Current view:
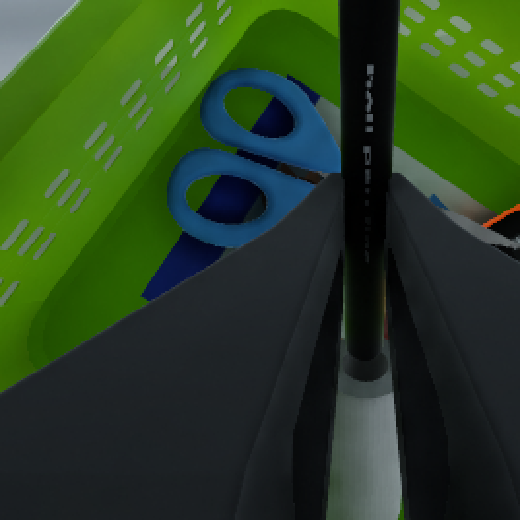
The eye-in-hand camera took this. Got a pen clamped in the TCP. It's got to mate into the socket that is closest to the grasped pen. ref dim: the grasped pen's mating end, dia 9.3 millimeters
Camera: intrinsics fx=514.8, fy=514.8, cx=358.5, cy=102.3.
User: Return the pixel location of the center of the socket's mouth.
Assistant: (365, 363)
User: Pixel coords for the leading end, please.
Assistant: (364, 344)
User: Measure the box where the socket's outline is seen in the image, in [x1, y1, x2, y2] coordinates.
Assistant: [342, 347, 388, 382]
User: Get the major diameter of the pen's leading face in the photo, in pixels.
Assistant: 39
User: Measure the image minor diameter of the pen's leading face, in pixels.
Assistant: 36
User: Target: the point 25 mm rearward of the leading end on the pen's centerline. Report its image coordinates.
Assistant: (365, 276)
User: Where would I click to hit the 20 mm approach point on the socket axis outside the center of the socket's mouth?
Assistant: (368, 292)
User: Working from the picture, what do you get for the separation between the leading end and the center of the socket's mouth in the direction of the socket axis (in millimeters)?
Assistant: 3.9
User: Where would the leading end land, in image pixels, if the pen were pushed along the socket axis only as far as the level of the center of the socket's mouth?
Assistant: (363, 357)
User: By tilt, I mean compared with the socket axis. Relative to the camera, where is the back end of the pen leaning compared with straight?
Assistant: Toward the camera
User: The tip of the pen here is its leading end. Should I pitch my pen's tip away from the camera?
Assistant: No.
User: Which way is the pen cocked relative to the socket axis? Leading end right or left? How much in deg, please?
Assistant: 1° right
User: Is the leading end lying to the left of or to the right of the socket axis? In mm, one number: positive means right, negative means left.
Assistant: -0.4
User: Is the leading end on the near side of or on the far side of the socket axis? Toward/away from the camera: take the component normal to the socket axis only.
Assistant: Far side
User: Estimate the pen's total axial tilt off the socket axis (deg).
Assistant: 17
